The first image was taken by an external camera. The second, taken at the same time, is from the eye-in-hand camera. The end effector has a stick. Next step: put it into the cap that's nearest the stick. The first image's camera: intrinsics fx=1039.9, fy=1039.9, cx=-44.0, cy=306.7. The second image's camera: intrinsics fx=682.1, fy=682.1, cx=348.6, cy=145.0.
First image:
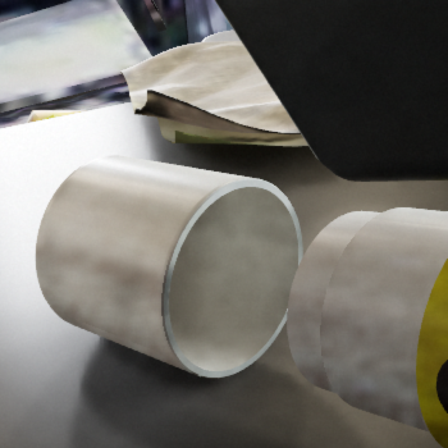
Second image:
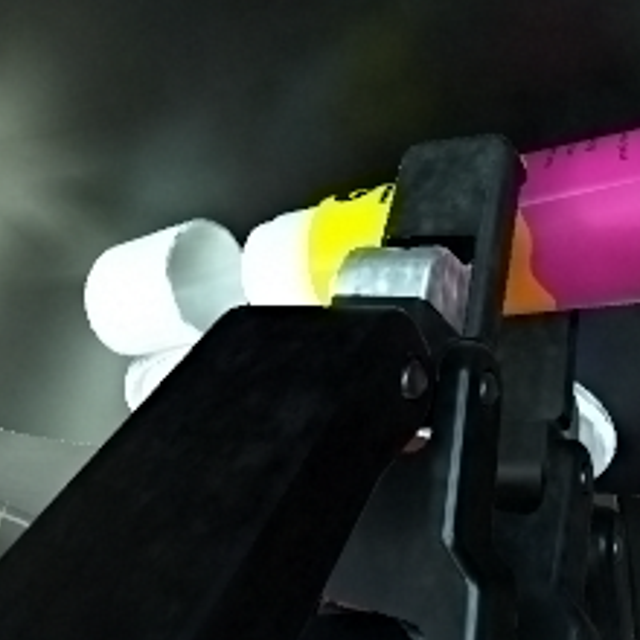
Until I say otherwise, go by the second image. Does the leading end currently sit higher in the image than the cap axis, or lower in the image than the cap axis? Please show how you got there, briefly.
Leading end at (274, 273), cap at (211, 278)
Gap along the axis ≈ 19.8 mm
Pushed straight in, it lands at (212, 288)
Its miss has a component of 10.6 px toward the bottom of the picture
Scale that way ≈ 4.04 px/mm
Offset = 10.6 / 4.04 = 2.6 mm
Answer: Lower

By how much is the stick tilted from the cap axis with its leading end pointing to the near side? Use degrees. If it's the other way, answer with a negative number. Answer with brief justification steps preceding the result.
If it were straight, the stick would be seen about 53° from end-on
It's seen about 51° from end-on
Its rear end leans 53 - 51 = 2° to the near side, so its leading end points to the far side
Answer: -2

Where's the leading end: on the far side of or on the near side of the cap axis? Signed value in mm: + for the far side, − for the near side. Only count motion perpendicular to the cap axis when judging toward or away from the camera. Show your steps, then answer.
The second image: leading end at (274, 273), cap at (211, 278)
The first image: leading end at (346, 301), cap at (236, 280)
Let g be the gap along the axis, d the offset away from the second image's camera, and s the offset downward in the second image
s ≈ 2.6 mm
In the second image it looks 14.3 mm out along the axis: 0.74 g + 0.67 d - 0.01 s = 14.3
In the first image it looks -1.4 mm across the axis (down is positive): 0.94 d - 0.33 s = -1.4
Solving: g = 19.9 mm, d = -0.6 mm
Answer: -0.6

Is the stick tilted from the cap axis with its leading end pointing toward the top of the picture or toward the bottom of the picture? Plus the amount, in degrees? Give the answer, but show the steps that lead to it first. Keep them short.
Leading end at (274, 273)
50 mm back along its center line: (470, 241)
If it were straight, that would be at (468, 223)
The difference has a component of 17.8 px toward the bottom of the picture
At about 5.08 px/mm, that's 17.8 / 5.08 = 3.5 mm
Its rear end leans asin(3.5 / 50) = 4° that way, so its leading end points toward the top of the picture
Answer: 4° up
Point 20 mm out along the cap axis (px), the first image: (353, 314)
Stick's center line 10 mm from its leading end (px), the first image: (414, 315)
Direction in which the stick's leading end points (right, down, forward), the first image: [-0.53, -0.19, 0.83]
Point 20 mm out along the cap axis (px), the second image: (273, 261)
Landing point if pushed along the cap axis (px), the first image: (229, 269)

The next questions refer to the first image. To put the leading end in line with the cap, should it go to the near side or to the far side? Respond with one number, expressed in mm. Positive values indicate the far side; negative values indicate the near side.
2.3
